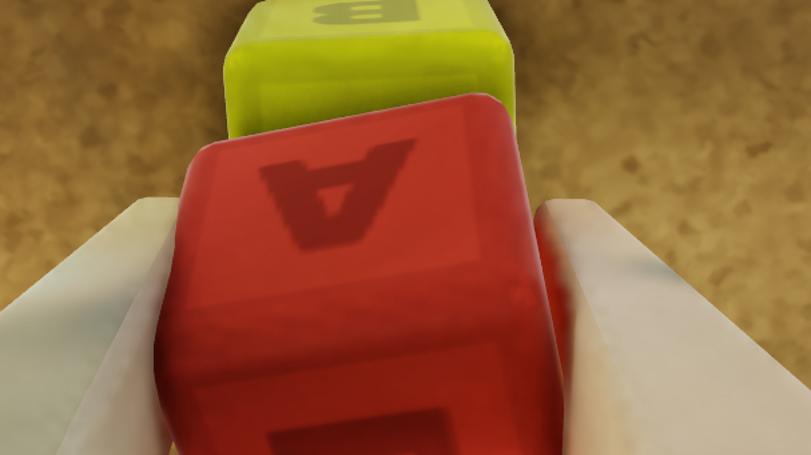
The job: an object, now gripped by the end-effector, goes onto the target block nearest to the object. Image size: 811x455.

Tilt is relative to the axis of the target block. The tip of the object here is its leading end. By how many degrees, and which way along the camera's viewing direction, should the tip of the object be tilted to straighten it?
14° away from the camera
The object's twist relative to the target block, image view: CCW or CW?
CCW
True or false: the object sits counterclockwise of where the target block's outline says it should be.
True.
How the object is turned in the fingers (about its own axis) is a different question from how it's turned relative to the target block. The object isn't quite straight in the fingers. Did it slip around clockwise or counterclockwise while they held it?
It slipped around counterclockwise, 13 degrees.
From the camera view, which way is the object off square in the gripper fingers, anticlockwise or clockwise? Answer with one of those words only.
anticlockwise
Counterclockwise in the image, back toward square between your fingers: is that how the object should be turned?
No
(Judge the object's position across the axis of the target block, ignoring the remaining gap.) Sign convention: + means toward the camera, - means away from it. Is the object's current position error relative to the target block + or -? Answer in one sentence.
The error is -.
